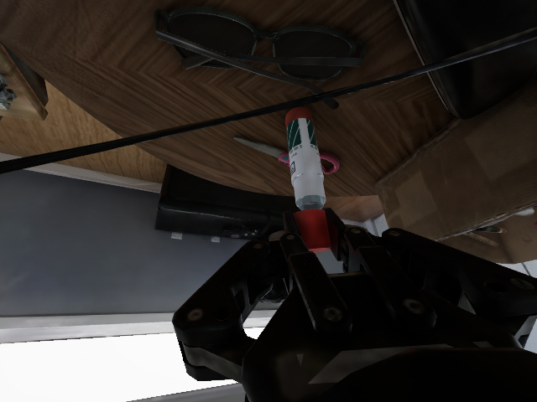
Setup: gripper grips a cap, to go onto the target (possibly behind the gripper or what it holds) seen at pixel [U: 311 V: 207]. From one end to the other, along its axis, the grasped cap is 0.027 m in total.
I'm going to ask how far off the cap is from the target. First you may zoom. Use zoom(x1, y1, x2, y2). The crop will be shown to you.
zoom(250, 170, 350, 270)
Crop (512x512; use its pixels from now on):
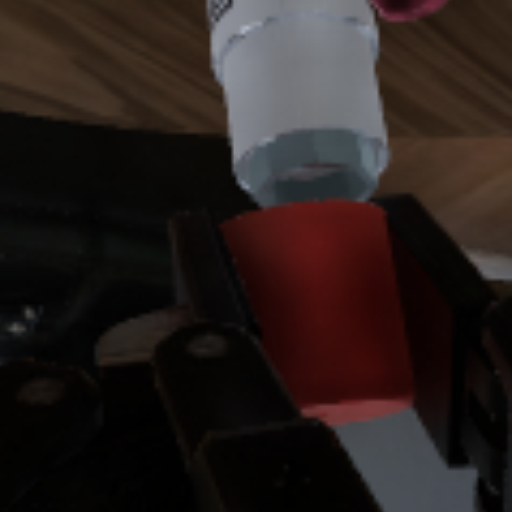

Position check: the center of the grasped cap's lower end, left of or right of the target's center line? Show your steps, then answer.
Leading end at (294, 229), target at (315, 192)
Gap along the axis ≈ 8.5 mm
Pushed straight on, it lands at (287, 177)
Its miss has a component of 25.1 px left
Scale that way ≈ 6.81 px/mm
Offset = 25.1 / 6.81 = 3.7 mm
Final answer: left

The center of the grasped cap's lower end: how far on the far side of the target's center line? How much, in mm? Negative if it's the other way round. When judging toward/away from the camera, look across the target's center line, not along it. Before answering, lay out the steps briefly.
Leading end at (294, 229), target at (315, 192)
Gap along the axis ≈ 8.5 mm
Pushed straight on, it lands at (287, 177)
Its miss has a component of 18.0 px toward the camera
Scale that way ≈ 3.09 px/mm
Offset = 18.0 / 3.09 = 5.8 mm
Final answer: -5.8

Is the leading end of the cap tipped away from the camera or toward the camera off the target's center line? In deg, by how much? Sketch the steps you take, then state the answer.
Leading end at (294, 229)
20 mm back along its center line: (316, 368)
If it were straight, that would be at (312, 362)
The difference has a component of 7.8 px away from the camera
At about 2.41 px/mm, that's 7.8 / 2.41 = 3.2 mm
Its tail end leans asin(3.2 / 20) = 9° that way, so its leading end points toward the camera
Final answer: 9° toward

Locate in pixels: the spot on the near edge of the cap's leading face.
(290, 202)
